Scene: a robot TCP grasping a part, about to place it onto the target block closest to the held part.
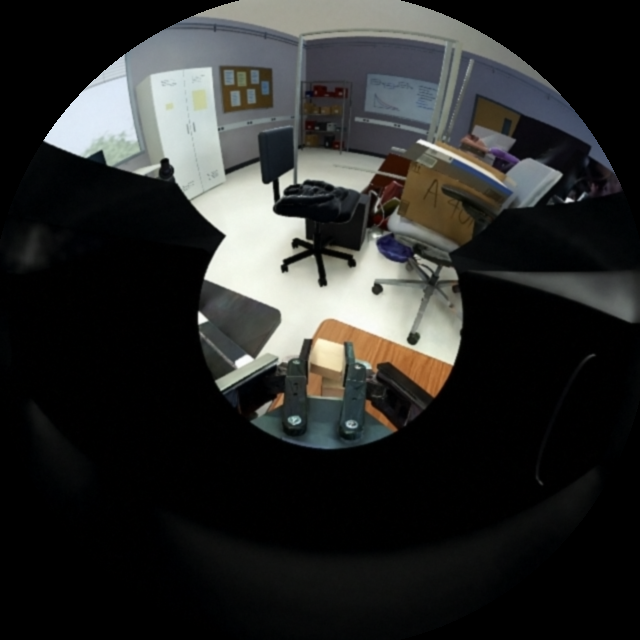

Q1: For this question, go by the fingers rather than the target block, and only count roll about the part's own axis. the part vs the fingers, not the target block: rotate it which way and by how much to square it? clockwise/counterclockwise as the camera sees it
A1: counterclockwise, 15°

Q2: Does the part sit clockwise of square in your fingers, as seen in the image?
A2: Yes

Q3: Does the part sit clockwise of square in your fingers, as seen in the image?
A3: Yes

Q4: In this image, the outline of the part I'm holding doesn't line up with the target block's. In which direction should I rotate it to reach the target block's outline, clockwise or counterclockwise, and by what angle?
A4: Counterclockwise, 14°.

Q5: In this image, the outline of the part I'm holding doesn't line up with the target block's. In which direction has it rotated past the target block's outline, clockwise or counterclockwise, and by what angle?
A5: Clockwise, 14°.

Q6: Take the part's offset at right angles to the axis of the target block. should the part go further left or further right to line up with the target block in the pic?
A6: further right

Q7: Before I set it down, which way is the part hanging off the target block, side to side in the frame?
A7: Left

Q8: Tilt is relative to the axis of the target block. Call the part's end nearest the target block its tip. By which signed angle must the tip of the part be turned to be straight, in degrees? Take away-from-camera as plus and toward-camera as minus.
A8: +10°

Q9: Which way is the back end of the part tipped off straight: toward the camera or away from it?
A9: The back end is tipped away from the camera.

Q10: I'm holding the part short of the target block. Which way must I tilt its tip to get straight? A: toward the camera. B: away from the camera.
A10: B

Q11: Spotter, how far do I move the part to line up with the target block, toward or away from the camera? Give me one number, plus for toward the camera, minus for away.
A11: +3 mm
